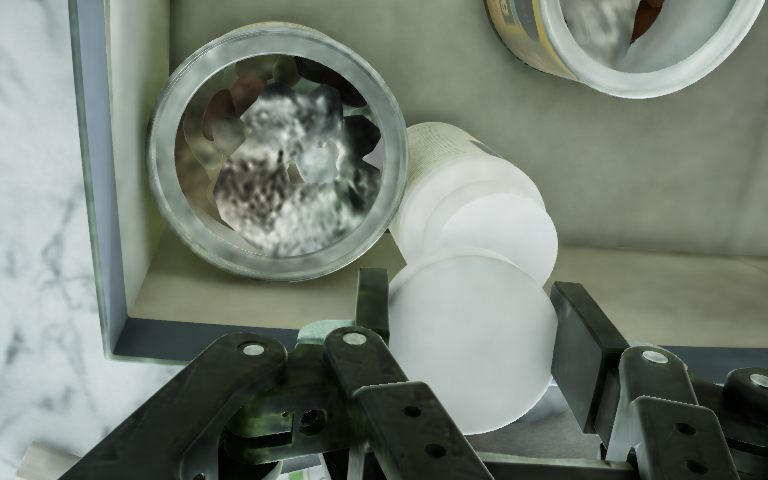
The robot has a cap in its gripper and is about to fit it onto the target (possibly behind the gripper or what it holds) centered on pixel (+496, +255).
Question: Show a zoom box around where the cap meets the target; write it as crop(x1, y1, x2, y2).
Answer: crop(240, 10, 710, 480)
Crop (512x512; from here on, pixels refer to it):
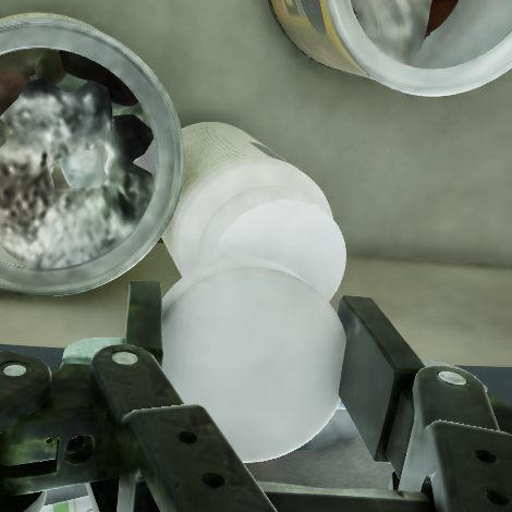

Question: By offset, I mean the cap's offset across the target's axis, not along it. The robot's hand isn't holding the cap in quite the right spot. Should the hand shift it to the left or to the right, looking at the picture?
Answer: It should shift it to the right.

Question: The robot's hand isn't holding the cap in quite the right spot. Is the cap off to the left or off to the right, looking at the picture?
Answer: It's off to the left.

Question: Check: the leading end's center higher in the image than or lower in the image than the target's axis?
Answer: Lower

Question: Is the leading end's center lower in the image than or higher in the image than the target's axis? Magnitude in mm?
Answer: 9.7 mm lower

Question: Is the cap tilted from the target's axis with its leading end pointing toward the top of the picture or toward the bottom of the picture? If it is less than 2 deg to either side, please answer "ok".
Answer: Down

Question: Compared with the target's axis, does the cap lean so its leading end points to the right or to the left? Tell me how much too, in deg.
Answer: 7 deg right

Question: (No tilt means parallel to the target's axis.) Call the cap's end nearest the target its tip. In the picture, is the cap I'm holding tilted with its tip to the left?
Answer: No

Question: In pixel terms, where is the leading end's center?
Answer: (239,348)

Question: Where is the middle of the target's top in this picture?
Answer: (279,267)

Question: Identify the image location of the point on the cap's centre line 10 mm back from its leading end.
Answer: (245,360)

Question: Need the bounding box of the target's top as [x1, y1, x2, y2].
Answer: [209, 200, 347, 330]

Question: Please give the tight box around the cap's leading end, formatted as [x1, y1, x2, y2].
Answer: [146, 256, 330, 436]

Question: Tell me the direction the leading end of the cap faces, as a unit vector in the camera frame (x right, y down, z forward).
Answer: [-0.04, -0.15, 0.99]

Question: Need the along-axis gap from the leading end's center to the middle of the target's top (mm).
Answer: 27.5

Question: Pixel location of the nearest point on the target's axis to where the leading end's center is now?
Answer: (315,308)

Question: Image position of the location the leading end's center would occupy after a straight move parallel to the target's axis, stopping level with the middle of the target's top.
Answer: (212,302)

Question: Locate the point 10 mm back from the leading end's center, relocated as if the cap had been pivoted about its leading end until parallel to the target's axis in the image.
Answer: (250,368)
